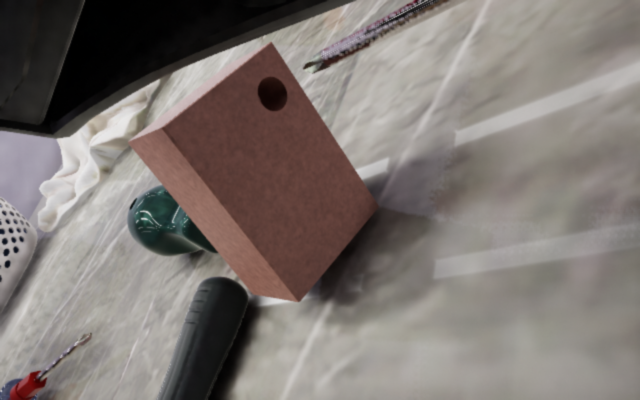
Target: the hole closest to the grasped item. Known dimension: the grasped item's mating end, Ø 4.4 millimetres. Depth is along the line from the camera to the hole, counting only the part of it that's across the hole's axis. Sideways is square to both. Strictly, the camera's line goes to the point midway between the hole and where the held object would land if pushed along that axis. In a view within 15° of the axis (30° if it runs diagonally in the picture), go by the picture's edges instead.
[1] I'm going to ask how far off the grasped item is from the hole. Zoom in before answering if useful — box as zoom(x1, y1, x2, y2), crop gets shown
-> zoom(220, 0, 400, 180)
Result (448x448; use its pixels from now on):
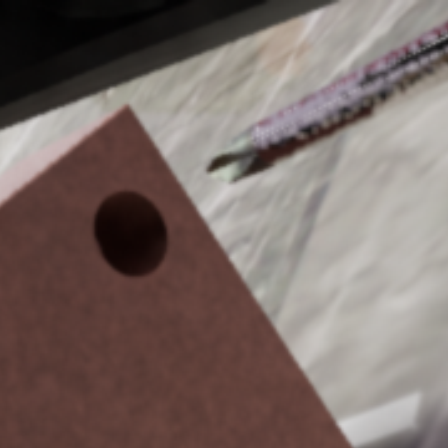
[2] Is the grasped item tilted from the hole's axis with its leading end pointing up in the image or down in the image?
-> Down
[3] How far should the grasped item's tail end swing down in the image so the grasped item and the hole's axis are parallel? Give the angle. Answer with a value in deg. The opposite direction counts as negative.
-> 3
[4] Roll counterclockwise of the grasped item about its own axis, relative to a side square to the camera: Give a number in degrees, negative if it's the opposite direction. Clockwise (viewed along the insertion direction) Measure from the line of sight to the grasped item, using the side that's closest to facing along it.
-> 11
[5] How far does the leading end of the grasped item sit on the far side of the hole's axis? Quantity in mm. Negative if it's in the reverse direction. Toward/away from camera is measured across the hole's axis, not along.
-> -1.2
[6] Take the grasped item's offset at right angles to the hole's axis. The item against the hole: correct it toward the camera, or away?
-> away
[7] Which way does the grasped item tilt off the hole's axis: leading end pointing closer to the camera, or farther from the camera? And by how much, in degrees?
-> Closer, 1 degree
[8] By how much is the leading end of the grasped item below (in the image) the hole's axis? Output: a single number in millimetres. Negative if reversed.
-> -2.9
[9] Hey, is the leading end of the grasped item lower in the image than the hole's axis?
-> No
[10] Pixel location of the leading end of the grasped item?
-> (211, 171)
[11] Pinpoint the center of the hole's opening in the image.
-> (131, 233)
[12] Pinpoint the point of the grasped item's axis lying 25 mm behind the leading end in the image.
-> (378, 86)
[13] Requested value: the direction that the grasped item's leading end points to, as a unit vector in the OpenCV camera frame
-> [-0.60, 0.10, 0.79]
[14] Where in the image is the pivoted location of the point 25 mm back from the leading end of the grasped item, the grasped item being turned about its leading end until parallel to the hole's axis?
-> (379, 101)
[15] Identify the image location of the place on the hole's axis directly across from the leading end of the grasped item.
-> (230, 195)
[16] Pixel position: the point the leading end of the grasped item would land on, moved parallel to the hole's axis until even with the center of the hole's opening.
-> (113, 213)
